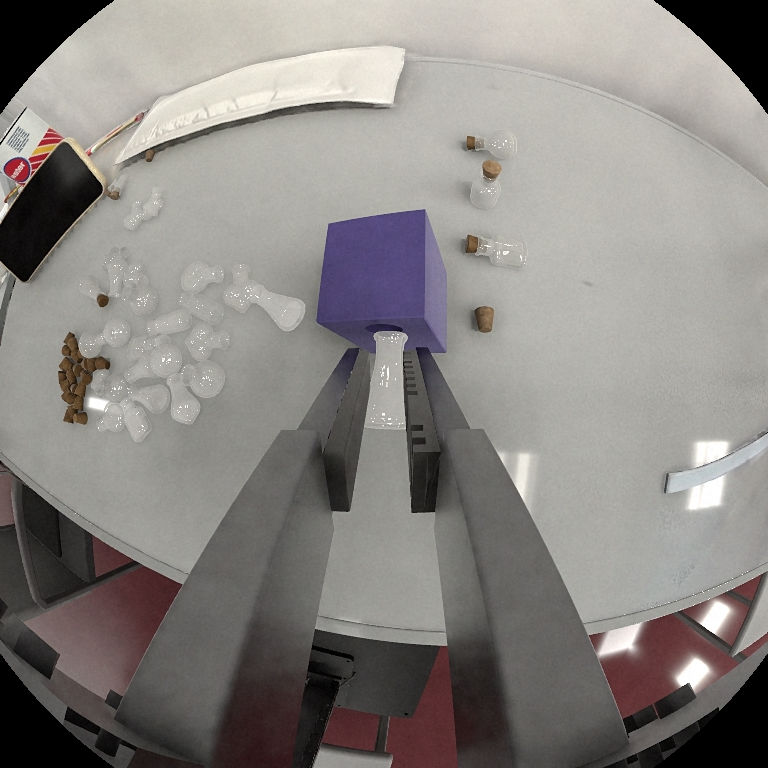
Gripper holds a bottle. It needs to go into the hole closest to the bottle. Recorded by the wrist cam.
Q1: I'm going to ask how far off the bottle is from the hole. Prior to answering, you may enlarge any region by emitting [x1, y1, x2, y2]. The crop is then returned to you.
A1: [290, 310, 490, 510]
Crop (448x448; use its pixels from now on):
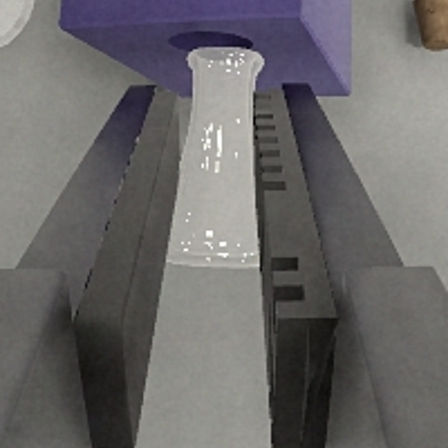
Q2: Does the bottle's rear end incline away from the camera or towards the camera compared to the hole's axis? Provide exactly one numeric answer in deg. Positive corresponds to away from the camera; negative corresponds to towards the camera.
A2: 0
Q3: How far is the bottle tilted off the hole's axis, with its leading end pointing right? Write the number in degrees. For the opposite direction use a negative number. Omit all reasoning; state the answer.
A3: 0
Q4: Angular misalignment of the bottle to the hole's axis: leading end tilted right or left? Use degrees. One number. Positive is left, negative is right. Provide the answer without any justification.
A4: 0
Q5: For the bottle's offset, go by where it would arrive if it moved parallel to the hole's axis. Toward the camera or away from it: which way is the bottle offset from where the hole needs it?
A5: Toward
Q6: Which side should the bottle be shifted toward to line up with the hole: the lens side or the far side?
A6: the far side
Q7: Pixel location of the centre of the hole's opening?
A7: (210, 43)
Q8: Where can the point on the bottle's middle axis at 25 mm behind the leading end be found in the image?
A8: (217, 240)
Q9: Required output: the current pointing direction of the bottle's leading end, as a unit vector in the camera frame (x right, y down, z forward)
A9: [0.05, -0.99, 0.10]
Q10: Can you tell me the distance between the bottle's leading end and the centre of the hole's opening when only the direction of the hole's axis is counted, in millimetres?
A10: 3 mm
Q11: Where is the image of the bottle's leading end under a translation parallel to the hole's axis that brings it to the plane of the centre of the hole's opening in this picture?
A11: (226, 36)
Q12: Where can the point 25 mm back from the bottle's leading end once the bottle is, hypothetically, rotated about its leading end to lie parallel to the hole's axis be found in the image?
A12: (216, 240)
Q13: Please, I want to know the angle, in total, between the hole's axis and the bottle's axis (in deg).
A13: 0°
